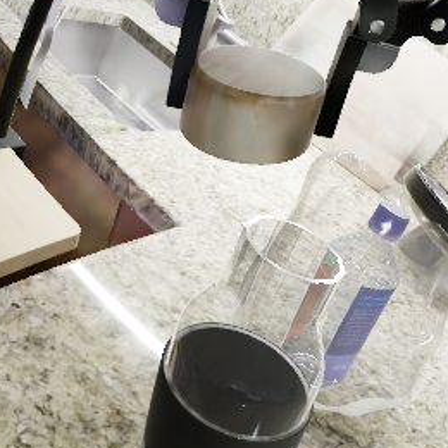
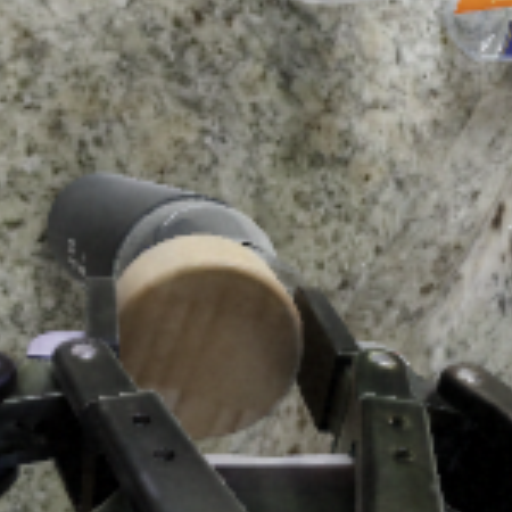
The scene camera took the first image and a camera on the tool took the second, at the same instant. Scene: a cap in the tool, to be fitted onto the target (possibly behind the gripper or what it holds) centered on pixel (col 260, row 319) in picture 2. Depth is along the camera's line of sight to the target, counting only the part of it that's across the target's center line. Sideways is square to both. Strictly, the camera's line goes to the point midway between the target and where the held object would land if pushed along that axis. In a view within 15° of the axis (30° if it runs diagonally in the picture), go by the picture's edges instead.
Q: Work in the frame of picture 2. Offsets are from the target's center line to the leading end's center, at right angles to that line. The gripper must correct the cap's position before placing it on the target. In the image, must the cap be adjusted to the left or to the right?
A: To the right
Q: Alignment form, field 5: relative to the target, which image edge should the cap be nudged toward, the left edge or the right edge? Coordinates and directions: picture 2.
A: Right edge
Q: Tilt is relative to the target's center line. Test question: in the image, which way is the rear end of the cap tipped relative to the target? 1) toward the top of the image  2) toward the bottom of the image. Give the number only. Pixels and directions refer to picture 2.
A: 2
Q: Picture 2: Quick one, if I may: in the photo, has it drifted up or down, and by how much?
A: Up, 10.2 mm
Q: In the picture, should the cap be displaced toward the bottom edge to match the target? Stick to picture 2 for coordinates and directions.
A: Yes
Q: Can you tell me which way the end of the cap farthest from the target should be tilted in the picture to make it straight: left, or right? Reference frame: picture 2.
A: Right
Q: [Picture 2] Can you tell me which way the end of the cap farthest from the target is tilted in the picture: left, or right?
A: Left
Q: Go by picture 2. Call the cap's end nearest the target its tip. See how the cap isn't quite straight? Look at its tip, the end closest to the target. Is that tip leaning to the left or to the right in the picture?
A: Right
